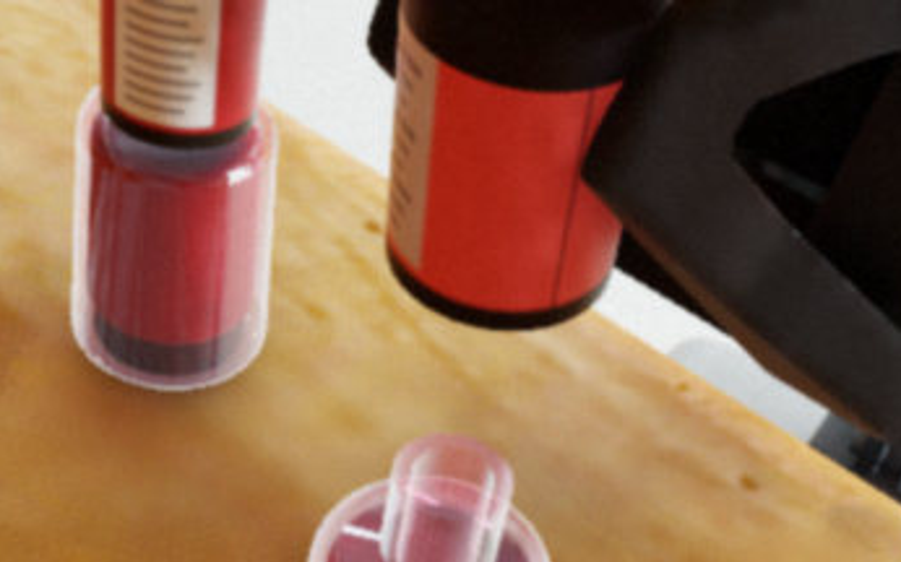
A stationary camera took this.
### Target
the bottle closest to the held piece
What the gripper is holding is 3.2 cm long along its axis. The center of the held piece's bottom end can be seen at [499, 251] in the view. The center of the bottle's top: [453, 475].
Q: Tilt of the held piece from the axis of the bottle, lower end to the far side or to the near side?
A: far side
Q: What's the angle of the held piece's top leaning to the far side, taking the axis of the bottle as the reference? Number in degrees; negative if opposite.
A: -4
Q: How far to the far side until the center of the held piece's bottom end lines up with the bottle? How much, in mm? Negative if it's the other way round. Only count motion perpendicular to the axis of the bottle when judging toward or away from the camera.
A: 0
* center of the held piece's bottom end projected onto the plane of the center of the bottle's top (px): [451, 472]
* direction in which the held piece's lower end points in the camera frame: [-0.11, 0.63, 0.77]
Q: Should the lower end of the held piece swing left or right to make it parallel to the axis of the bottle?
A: left
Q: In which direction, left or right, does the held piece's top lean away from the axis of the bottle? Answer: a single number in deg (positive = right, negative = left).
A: -3
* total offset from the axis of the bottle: 1 mm
